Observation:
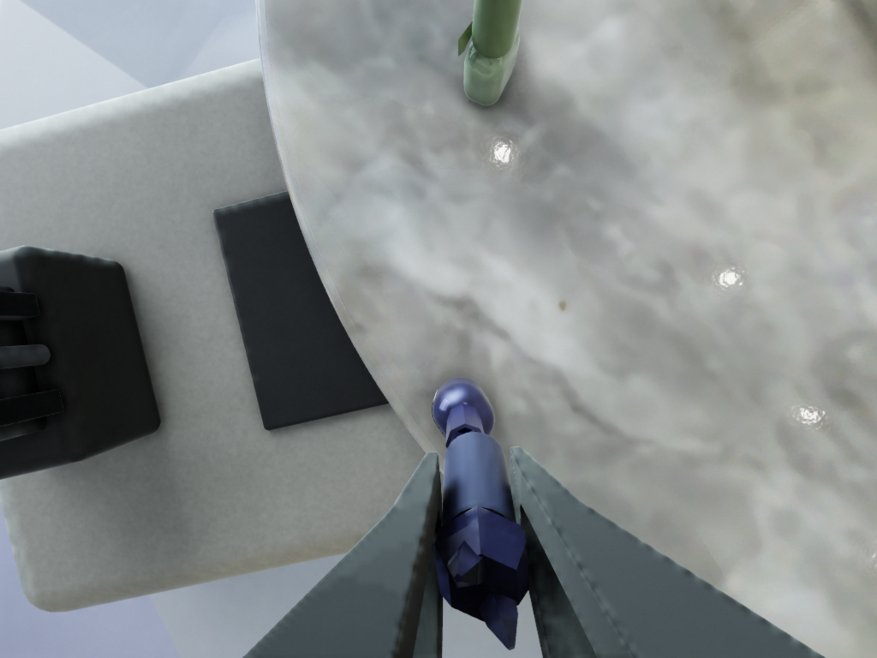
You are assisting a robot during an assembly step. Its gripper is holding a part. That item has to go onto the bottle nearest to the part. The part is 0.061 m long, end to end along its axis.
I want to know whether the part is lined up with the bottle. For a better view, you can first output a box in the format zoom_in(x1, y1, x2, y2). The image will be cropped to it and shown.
zoom_in(380, 400, 570, 590)
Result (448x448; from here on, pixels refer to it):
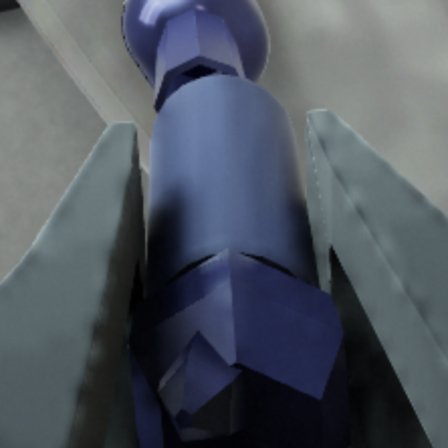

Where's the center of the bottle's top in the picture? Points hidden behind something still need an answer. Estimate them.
(202, 103)

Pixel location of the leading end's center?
(222, 141)

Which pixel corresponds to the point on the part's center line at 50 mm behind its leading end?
(240, 401)

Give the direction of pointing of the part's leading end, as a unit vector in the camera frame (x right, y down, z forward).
[0.05, -0.16, 0.99]

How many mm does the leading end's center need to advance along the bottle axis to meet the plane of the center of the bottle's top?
21 mm

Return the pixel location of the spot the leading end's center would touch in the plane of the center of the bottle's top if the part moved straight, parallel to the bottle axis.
(217, 98)

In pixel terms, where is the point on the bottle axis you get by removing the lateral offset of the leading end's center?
(205, 147)

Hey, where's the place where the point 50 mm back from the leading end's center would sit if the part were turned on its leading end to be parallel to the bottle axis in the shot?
(244, 331)

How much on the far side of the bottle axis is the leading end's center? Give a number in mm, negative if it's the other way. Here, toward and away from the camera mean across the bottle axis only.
-1

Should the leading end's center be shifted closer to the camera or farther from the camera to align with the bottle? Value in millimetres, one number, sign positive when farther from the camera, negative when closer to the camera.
1

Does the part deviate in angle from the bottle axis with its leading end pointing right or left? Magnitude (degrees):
right, 1°

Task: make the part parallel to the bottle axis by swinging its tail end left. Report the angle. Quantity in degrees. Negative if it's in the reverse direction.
-1

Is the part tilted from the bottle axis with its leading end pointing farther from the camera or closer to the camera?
closer
